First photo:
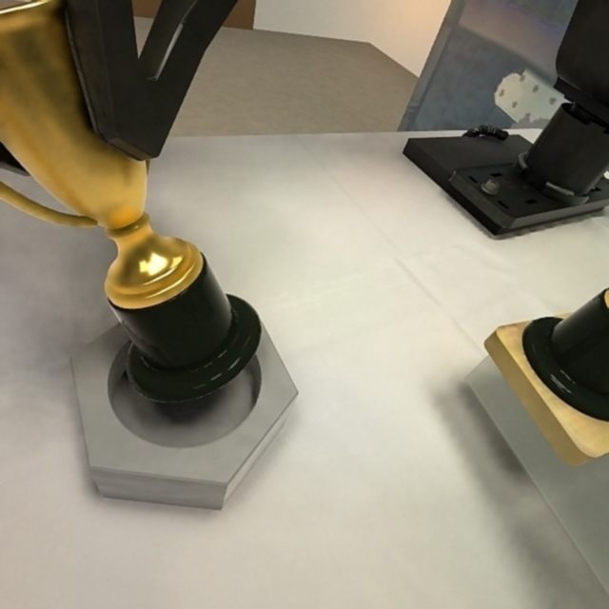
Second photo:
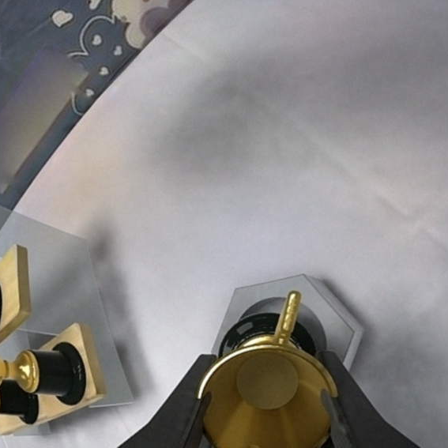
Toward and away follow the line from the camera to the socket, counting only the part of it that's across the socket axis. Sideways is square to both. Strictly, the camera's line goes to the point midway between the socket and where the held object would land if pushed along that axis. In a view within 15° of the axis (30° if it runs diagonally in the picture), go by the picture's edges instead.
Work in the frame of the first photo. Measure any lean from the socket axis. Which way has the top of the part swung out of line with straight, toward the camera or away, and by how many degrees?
Away from the camera, 10°
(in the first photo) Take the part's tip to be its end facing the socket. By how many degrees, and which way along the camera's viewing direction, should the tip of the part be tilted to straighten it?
10° away from the camera
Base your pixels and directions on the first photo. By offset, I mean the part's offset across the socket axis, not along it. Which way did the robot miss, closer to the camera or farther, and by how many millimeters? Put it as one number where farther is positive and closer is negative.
+6 mm
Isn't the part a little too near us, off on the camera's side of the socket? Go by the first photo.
No
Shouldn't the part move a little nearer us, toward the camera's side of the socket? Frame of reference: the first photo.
Yes
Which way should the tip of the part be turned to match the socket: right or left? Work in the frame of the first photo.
Left
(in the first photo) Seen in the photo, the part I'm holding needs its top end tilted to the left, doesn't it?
No
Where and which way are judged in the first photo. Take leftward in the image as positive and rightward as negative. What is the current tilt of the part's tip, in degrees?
-23°
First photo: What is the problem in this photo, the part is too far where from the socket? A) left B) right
B
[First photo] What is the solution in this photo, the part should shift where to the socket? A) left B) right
A
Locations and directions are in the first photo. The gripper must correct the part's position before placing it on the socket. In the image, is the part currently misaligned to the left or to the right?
To the right
